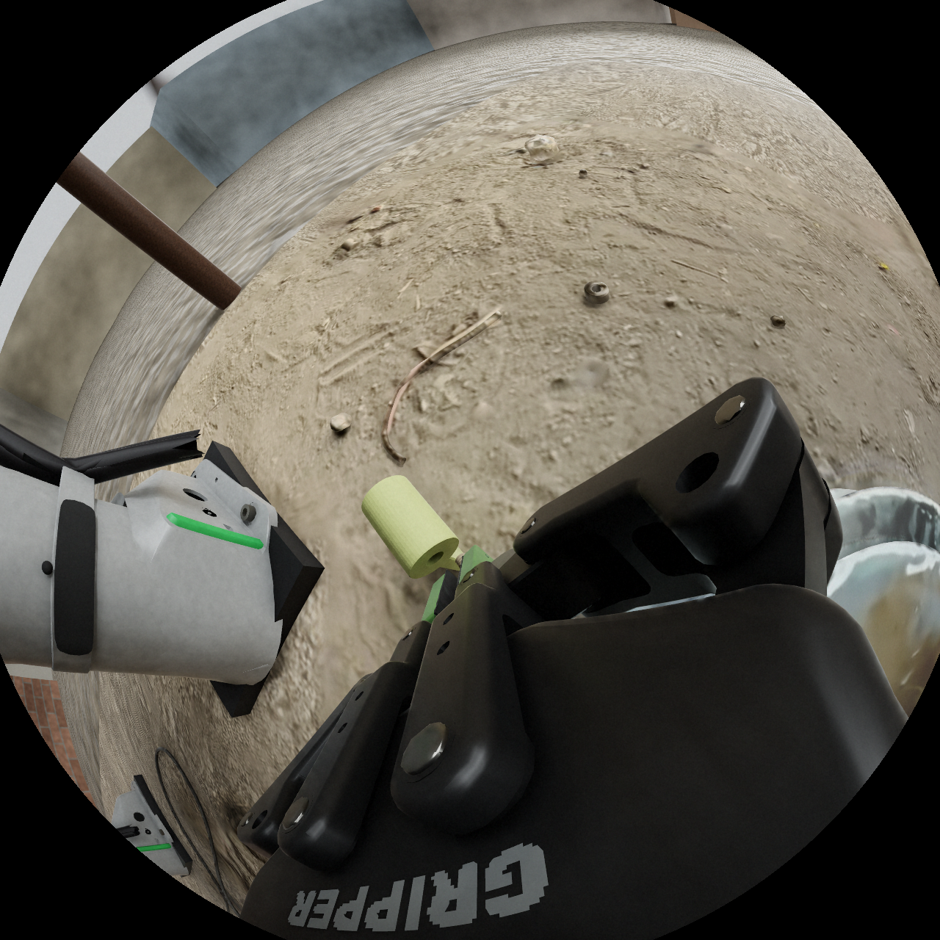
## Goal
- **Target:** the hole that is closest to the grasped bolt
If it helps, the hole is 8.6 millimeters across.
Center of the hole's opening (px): [434, 558]
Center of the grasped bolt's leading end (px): [460, 557]
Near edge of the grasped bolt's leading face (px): [458, 554]
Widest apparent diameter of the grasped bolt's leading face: 15 px
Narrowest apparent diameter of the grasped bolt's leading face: 7 px
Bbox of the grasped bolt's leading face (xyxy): [454, 551, 467, 562]
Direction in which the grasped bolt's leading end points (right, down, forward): [-0.54, -0.58, 0.61]
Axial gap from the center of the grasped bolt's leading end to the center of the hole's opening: 5.4 mm
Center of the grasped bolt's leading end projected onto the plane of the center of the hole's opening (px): [452, 547]

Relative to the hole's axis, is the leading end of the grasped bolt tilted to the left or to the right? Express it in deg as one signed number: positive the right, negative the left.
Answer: 4.0

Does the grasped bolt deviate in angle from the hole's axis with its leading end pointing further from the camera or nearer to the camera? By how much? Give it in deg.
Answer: 11.0 degrees further

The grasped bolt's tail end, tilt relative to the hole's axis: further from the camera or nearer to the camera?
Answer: Nearer

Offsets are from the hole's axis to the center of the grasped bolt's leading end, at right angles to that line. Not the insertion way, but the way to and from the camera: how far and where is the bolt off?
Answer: 2.8 mm too far from the camera
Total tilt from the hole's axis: 11.7 degrees
